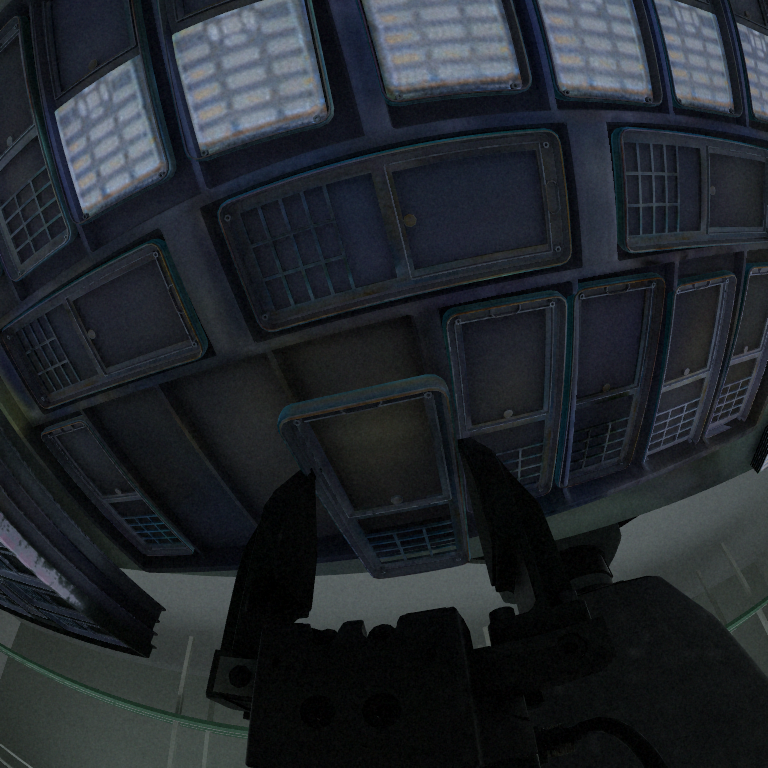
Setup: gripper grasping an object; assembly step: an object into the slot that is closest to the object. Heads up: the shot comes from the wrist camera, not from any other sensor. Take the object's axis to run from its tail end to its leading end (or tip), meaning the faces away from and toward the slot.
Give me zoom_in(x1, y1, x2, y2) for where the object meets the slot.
zoom_in(150, 220, 620, 690)
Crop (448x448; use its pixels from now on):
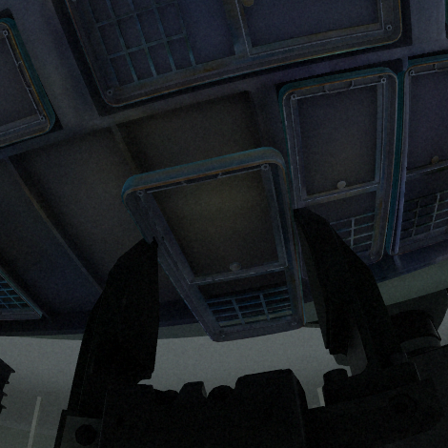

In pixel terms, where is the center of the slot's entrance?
[224, 224]

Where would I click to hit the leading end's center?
[236, 268]

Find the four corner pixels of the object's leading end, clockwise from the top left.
[120, 176], [279, 141], [303, 316], [212, 331]

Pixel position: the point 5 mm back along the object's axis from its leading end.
[237, 277]

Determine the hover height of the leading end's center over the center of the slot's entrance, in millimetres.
32.3

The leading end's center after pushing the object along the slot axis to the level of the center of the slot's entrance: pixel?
[231, 219]

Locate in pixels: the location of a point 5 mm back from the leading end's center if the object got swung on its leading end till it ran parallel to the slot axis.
[237, 276]

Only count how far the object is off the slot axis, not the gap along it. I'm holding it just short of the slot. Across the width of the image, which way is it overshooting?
To the right.

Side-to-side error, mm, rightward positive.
3.8 mm

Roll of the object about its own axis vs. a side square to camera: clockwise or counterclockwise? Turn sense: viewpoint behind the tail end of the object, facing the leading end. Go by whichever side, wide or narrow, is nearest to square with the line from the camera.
Counterclockwise

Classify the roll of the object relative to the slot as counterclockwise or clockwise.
Clockwise

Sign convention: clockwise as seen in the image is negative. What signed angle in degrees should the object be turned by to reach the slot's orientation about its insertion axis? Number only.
2

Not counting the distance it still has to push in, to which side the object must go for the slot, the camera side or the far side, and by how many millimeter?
To the far side, 3.1 mm.

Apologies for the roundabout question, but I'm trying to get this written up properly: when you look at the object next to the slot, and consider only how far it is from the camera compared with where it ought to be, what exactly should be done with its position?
Move it farther from the camera

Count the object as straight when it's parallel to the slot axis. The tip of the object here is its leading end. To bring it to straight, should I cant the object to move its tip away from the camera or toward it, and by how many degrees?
Tip away from the camera, 5°

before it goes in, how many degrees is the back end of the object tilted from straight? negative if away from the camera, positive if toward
-5°

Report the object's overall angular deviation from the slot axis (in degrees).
5
